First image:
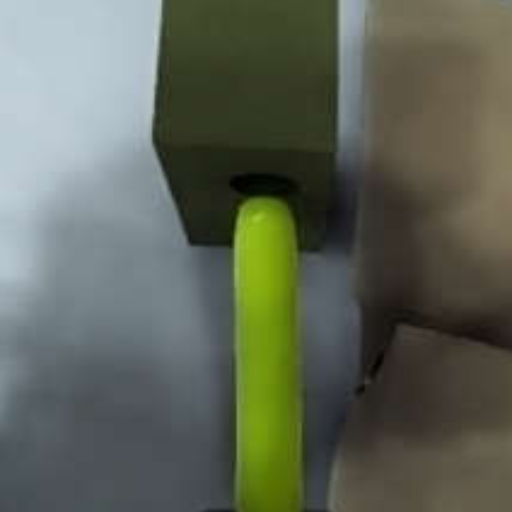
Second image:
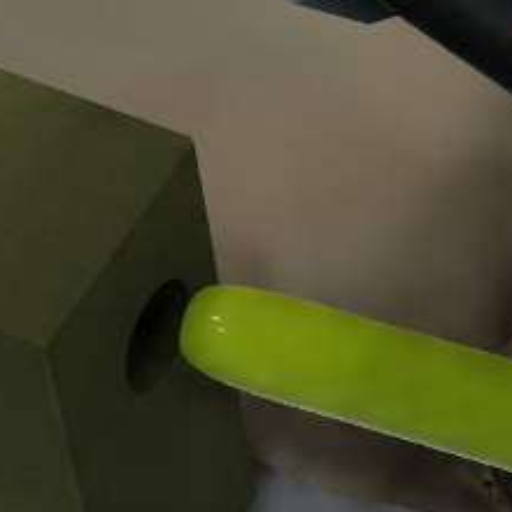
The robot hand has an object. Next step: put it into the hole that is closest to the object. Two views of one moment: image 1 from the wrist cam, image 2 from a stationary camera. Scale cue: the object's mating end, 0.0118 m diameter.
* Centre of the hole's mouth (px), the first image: (263, 185)
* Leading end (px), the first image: (264, 201)
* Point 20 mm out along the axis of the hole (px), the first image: (258, 282)
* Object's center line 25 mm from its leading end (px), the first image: (268, 328)
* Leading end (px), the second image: (192, 322)
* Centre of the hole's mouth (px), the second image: (157, 336)
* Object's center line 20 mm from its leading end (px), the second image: (353, 368)
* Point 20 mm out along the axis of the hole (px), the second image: (310, 394)
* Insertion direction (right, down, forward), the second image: [-0.84, -0.32, 0.43]
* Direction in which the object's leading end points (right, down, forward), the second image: [-0.88, -0.25, 0.40]
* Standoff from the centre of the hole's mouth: 5.1 mm
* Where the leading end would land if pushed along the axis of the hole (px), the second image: (154, 307)
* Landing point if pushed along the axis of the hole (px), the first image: (265, 177)

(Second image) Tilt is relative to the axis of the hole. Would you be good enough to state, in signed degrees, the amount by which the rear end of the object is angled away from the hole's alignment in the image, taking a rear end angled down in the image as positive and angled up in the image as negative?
-5°

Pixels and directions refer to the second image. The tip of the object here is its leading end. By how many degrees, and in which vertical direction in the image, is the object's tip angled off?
5° down

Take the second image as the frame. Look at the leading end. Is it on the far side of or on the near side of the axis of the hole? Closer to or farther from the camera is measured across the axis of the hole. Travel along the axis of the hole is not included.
Near side

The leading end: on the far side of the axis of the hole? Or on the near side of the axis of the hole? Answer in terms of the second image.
Near side

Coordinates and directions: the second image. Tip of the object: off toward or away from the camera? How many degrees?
Toward, 2°
